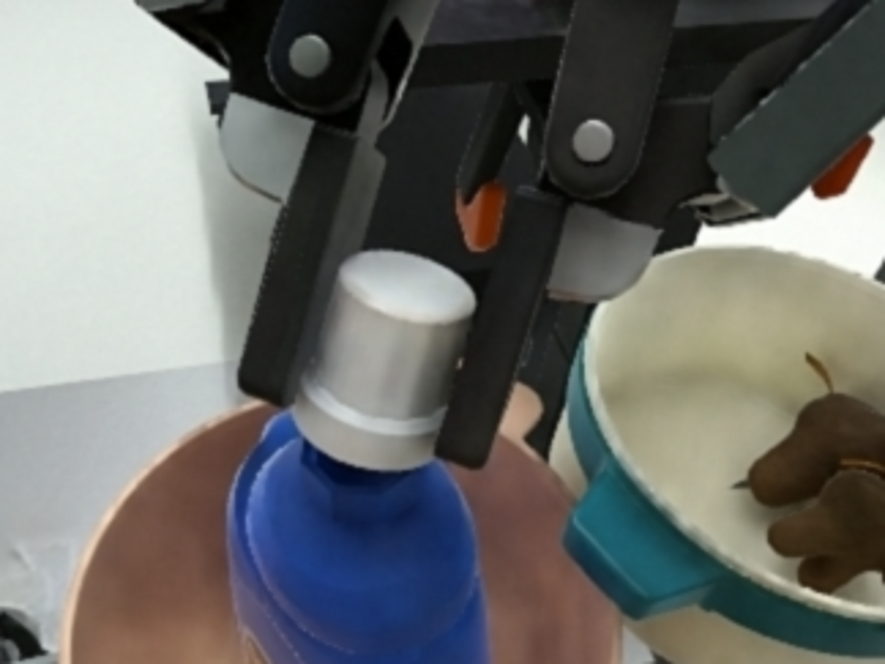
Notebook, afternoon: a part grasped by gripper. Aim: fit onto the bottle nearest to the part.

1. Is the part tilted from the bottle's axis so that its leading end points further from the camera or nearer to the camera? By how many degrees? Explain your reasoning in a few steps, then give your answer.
Leading end at [371, 418]
20 mm back along its center line: [403, 305]
If it were straight, that would be at [371, 327]
The difference has a component of 28.6 px further from the camera
At about 5.29 px/mm, that's 28.6 / 5.29 = 5.4 mm
Its upper end leans asin(5.4 / 20) = 16° that way, so its leading end points nearer to the camera
Answer: Nearer, 16°
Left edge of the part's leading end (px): [289, 404]
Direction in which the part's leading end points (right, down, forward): [-0.27, 0.79, 0.55]
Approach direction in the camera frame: [-0.07, 0.62, 0.78]
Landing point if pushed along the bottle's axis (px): [371, 448]
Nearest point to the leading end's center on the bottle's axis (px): [361, 414]
